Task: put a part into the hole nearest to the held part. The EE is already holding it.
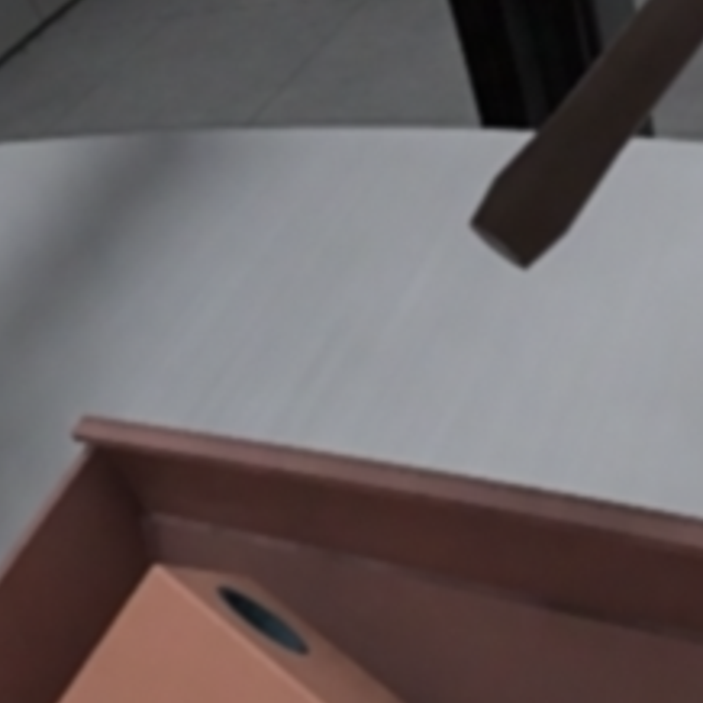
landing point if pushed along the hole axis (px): x=236, y=621
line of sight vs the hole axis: 78 deg
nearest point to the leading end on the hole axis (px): x=505, y=272
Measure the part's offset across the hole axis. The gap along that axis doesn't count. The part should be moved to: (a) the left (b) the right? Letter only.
b
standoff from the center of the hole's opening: 42 mm
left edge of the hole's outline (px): x=224, y=592
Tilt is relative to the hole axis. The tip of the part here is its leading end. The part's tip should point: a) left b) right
b
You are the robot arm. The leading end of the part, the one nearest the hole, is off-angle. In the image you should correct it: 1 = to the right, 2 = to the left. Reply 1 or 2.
1
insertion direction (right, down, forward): [-0.55, 0.81, 0.20]
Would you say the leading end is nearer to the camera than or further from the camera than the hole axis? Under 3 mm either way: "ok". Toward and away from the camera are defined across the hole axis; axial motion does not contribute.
nearer
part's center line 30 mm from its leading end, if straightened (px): x=656, y=6
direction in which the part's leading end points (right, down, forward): [-0.60, 0.75, 0.28]
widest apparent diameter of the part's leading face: 80 px
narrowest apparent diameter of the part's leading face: 11 px
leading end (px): x=497, y=246
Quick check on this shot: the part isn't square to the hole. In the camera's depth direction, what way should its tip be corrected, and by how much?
Toward the camera, 4°
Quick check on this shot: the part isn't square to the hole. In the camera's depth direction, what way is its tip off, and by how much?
Away from the camera, 4°
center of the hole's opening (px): x=263, y=619
